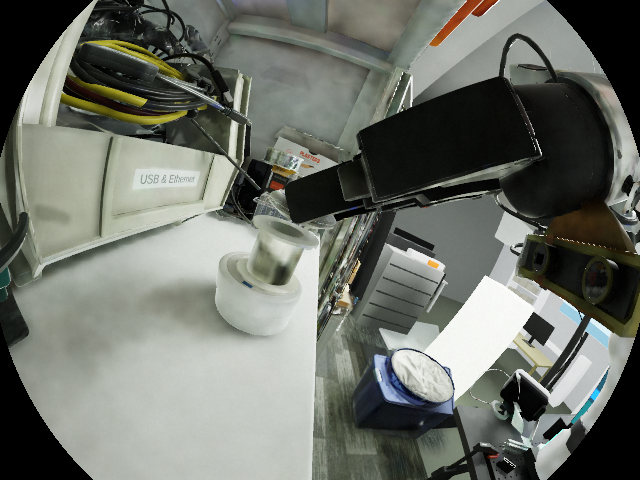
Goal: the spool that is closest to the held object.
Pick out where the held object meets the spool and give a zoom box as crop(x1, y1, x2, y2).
crop(240, 140, 380, 280)
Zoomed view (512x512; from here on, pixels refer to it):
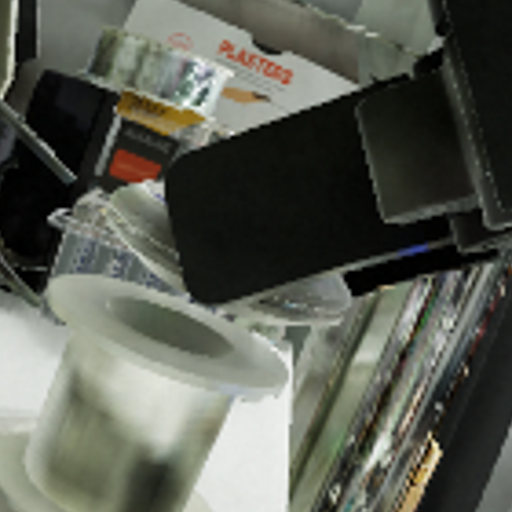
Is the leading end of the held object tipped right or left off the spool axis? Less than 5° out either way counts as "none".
none
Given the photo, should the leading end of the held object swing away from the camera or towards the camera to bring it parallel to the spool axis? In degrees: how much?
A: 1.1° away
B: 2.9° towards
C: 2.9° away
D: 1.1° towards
B
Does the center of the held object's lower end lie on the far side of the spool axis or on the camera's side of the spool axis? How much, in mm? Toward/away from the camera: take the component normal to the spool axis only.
Unclear from this view: somewhere between 2.0 mm to the far side and 13.0 mm to the far side. I'd look again from closer, or from another side.
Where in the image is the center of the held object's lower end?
(215, 286)
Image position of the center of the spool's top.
(169, 324)
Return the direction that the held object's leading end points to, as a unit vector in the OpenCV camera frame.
[-0.43, 0.86, 0.27]
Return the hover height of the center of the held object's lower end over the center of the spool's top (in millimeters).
7.7 mm
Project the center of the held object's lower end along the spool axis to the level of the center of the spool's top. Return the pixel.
(198, 328)
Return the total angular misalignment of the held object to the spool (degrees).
4.1°
